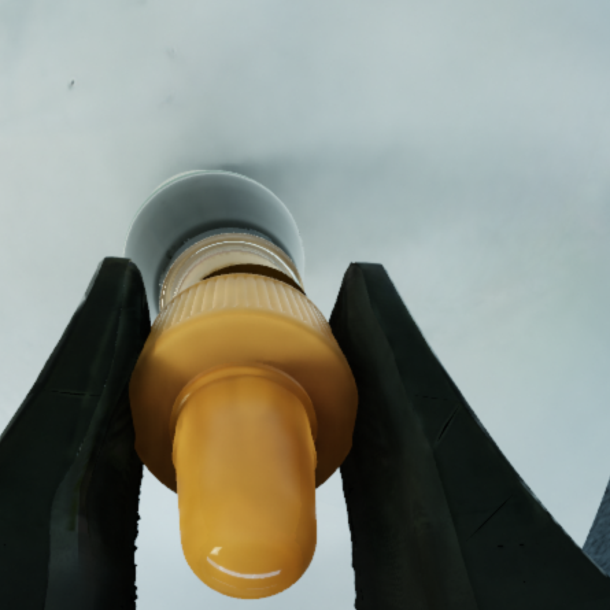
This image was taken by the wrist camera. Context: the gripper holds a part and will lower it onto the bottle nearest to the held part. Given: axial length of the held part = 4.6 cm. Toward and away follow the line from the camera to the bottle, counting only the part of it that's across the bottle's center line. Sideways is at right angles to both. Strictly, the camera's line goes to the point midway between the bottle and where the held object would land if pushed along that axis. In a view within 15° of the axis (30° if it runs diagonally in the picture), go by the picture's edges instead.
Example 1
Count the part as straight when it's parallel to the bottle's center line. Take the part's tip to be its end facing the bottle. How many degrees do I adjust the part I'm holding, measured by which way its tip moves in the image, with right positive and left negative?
-6.7°
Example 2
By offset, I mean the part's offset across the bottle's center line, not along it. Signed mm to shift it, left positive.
-3.0 mm
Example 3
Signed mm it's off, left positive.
3.0 mm
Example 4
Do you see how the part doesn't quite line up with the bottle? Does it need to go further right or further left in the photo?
It needs to go further right.
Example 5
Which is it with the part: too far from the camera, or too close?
Too far from the camera, 1.2 mm.
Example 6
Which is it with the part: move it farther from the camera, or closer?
Move it closer to the camera, 1.2 mm.
